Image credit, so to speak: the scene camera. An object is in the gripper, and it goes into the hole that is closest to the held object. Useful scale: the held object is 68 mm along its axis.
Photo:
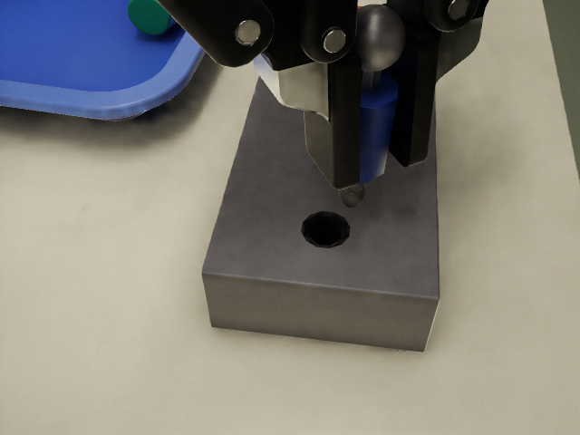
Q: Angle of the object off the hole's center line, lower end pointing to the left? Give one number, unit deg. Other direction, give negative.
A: 1
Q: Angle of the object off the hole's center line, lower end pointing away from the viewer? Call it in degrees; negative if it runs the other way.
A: 4
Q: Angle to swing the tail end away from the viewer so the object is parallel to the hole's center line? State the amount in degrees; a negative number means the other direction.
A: 4
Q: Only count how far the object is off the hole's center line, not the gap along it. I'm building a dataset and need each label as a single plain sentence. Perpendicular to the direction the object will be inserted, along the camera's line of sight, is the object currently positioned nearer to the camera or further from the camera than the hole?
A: It is positioned further from the camera.
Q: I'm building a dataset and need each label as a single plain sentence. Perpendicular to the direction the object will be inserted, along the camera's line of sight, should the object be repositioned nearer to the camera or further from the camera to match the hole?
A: It should be repositioned nearer to the camera.
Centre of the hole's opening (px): (325, 229)
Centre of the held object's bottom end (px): (350, 201)
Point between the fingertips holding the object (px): (364, 156)
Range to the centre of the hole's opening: 19.5 cm
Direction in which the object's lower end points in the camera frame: [-0.01, 0.61, 0.79]
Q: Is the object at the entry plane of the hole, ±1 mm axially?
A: No
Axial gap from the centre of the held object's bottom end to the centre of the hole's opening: 7.6 mm
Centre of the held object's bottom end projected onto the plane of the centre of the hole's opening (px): (349, 218)
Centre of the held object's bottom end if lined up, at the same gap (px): (326, 212)
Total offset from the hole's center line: 8.8 mm
